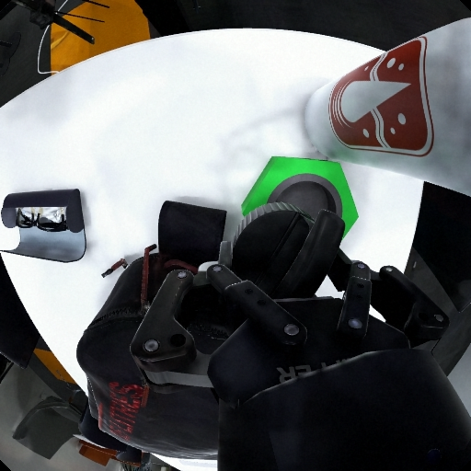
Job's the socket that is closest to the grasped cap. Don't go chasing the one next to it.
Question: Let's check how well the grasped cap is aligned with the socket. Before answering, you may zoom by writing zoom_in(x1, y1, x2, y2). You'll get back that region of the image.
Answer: zoom_in(130, 100, 370, 340)
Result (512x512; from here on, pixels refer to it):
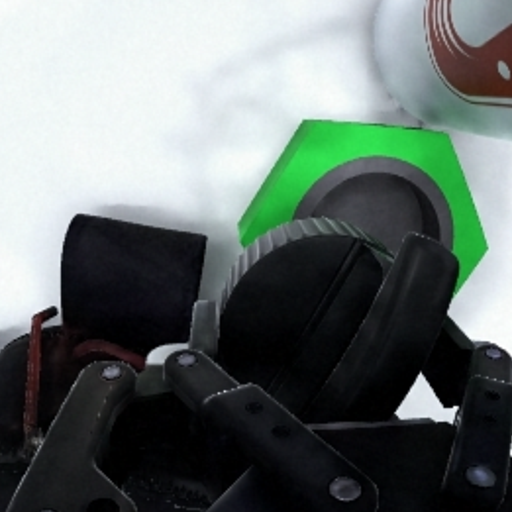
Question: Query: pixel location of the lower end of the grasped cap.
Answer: (313, 305)
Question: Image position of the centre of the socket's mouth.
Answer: (374, 244)
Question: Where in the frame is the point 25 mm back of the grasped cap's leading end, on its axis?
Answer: (325, 338)
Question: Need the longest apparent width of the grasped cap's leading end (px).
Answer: 182 px
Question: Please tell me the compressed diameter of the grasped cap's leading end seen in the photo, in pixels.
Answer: 162 px
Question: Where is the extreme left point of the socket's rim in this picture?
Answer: (303, 243)
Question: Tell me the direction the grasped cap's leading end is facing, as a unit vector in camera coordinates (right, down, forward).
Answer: [0.00, -0.39, 0.92]
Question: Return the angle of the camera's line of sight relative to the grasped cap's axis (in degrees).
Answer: 27°
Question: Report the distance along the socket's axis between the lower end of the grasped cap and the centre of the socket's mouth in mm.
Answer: 53 mm
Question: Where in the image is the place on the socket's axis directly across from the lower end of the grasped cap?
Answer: (414, 285)
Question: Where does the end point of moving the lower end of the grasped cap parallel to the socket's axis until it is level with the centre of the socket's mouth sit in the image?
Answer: (293, 259)
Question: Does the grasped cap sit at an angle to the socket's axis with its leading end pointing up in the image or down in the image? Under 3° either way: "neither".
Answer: neither
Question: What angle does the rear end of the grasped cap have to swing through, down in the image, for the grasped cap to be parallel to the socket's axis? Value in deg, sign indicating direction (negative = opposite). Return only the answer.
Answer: -1
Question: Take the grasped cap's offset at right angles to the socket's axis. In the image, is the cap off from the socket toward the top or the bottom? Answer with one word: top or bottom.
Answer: bottom
